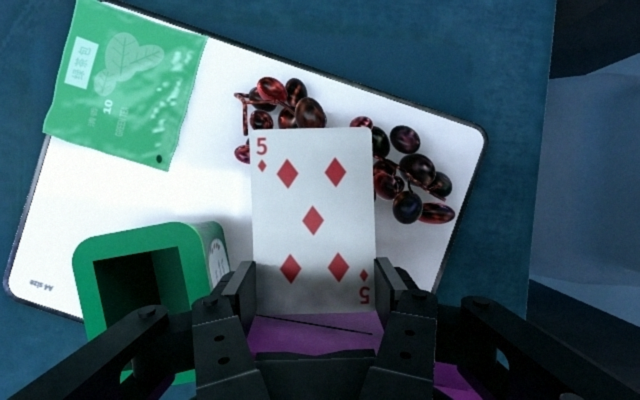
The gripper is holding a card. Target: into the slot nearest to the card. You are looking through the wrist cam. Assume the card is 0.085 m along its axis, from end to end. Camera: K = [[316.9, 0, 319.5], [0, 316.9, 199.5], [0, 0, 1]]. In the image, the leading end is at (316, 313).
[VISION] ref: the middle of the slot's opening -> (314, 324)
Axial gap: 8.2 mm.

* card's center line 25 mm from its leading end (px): (314, 259)
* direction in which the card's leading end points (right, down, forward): [0.03, 1.00, 0.00]
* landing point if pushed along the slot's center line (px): (313, 330)
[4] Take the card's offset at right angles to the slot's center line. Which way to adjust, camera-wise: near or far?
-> Far.
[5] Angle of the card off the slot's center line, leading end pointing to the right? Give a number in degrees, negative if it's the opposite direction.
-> 12
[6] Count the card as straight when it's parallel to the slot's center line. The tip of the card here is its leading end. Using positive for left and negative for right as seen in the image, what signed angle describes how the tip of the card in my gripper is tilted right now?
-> -12°
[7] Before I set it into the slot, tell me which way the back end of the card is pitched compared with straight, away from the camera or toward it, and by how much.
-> Away from the camera by 2°
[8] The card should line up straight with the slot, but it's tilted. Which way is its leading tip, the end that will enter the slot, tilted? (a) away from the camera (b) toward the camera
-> b
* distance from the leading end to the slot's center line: 6.8 mm
